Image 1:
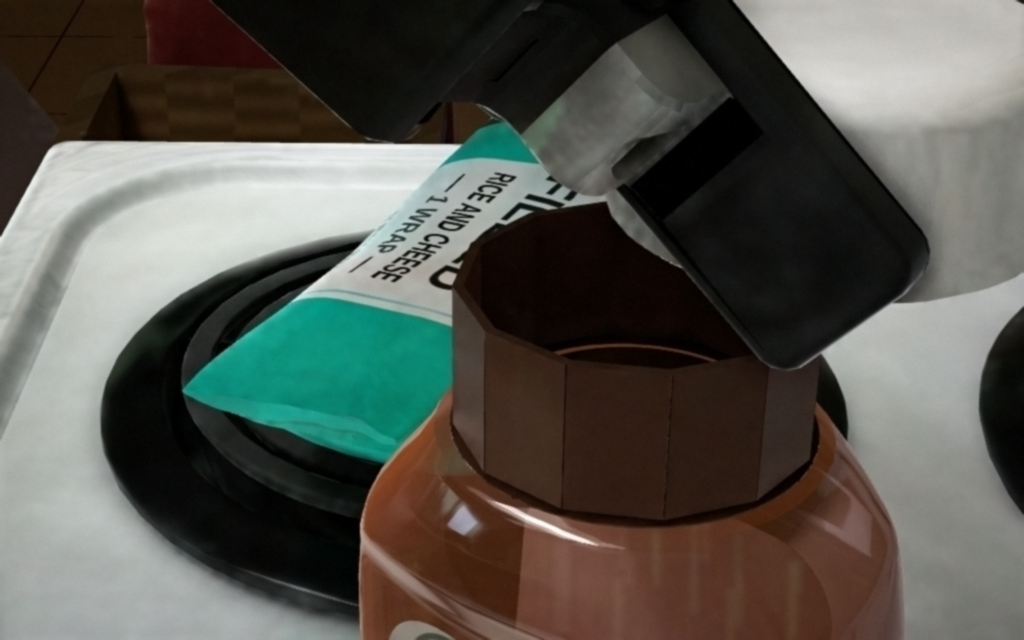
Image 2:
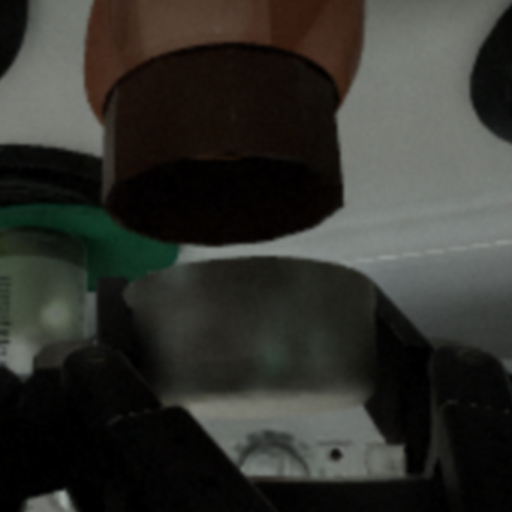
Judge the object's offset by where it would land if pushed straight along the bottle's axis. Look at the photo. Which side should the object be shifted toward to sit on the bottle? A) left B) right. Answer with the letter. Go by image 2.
A
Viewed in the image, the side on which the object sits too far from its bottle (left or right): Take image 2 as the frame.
Right
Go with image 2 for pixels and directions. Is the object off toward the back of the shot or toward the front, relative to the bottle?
Toward the back
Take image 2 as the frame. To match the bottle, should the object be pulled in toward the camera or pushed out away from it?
Pulled in
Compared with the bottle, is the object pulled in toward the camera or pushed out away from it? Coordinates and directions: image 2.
Pushed out
